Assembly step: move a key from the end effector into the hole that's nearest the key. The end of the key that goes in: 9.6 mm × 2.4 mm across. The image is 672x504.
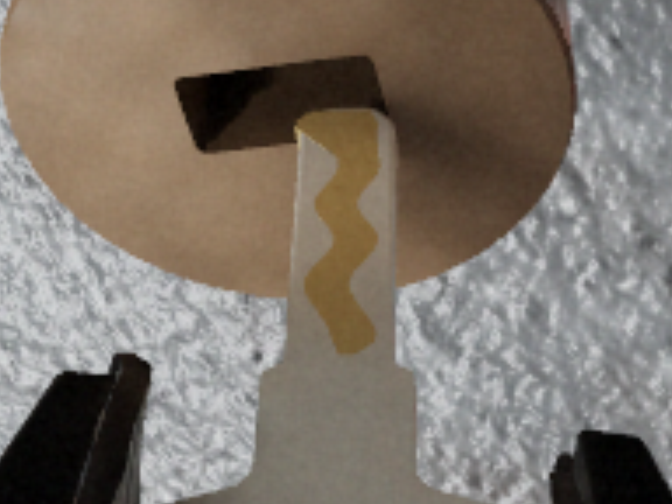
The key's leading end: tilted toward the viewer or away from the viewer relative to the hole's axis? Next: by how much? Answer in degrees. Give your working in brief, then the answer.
If it were straight, the key would be seen about 44° from end-on
It's seen about 44° from end-on
Its tail end leans 44 - 44 = 0°
Answer: 0°
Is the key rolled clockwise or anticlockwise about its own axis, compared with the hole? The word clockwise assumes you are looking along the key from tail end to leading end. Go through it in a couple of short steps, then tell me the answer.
Across its leading end, its midline runs from [299, 118] to [392, 116]
Matched to the hole, that would run from [300, 122] to [392, 111]
So it's rolled about 8° clockwise
Answer: clockwise
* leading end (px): [346, 117]
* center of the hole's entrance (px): [282, 105]
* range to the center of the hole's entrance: 12.8 cm
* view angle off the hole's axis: 44°
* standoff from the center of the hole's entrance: 0.9 mm
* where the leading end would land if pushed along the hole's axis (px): [346, 108]
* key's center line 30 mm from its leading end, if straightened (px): [326, 484]
